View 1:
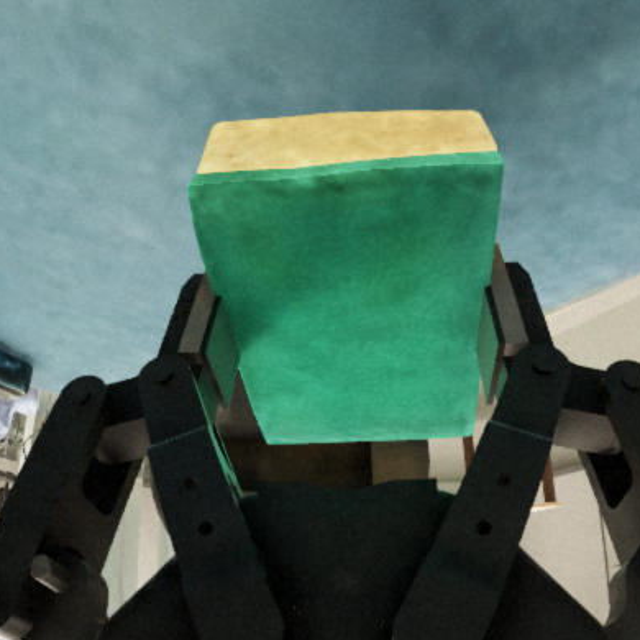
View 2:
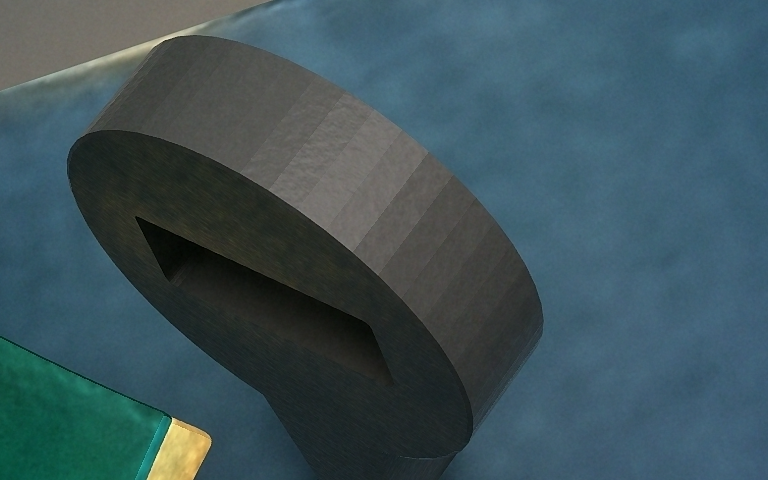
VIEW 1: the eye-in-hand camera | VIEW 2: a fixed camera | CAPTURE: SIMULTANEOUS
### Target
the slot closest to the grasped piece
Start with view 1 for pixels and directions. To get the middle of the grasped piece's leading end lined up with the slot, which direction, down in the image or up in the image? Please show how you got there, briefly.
Leading end at (367, 411), slot at (283, 457)
Gap along the axis ≈ 32.3 mm
Pushed straight in, it lands at (369, 433)
Its miss has a component of 24.2 px up in the image
Scale that way ≈ 2.45 px/mm
Offset = 24.2 / 2.45 = 9.9 mm
So: Down

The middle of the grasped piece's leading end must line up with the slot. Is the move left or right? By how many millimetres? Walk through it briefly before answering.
Leading end at (367, 411), slot at (283, 457)
Gap along the axis ≈ 32.3 mm
Pushed straight in, it lands at (369, 433)
Its miss has a component of 86.3 px right
Scale that way ≈ 2.54 px/mm
Offset = 86.3 / 2.54 = 34.0 mm
So: Left, 34.0 mm

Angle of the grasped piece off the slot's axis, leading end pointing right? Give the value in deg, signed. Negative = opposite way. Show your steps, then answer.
Leading end at (367, 411)
50 mm back along its center line: (356, 307)
If it were straight, that would be at (362, 359)
The difference has a component of 6.2 px left
At about 3.84 px/mm, that's 6.2 / 3.84 = 1.6 mm
Its tail end leans asin(1.6 / 50) = 2° that way, so its leading end points right
So: 2

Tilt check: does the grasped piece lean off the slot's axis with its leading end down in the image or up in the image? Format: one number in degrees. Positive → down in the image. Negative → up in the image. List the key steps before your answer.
Leading end at (367, 411)
50 mm back along its center line: (356, 307)
If it were straight, that would be at (362, 359)
The difference has a component of 56.2 px up in the image
At about 3.5 px/mm, that's 56.2 / 3.5 = 16.1 mm
Its tail end leans asin(16.1 / 50) = 19° that way, so its leading end points down in the image
So: 19

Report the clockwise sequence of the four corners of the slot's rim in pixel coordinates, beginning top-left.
(201, 422), (370, 419), (373, 490), (197, 490)

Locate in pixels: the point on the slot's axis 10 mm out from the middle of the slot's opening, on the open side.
(278, 452)

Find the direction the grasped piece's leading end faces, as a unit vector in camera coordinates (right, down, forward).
[0.07, 0.76, 0.64]

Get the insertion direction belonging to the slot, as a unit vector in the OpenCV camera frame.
[0.04, 0.52, 0.85]

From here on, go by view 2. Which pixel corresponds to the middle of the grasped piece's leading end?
(81, 372)

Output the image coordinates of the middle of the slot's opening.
(264, 302)

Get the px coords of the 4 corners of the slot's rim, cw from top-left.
(133, 214), (370, 323), (398, 391), (167, 282)

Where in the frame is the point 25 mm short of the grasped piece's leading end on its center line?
(33, 468)

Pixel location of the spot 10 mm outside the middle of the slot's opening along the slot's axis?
(239, 334)

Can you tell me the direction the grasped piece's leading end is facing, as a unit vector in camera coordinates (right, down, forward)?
[0.44, -0.89, 0.12]

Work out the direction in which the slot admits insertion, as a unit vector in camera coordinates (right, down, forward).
[0.56, -0.74, 0.38]

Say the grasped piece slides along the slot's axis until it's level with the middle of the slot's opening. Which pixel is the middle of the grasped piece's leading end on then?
(162, 270)

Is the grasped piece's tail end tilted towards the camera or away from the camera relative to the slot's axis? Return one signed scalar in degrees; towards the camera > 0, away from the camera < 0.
-15

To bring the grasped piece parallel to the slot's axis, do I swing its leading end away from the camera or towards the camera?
Away

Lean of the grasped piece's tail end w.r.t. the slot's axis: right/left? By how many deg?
Right, 11 degrees
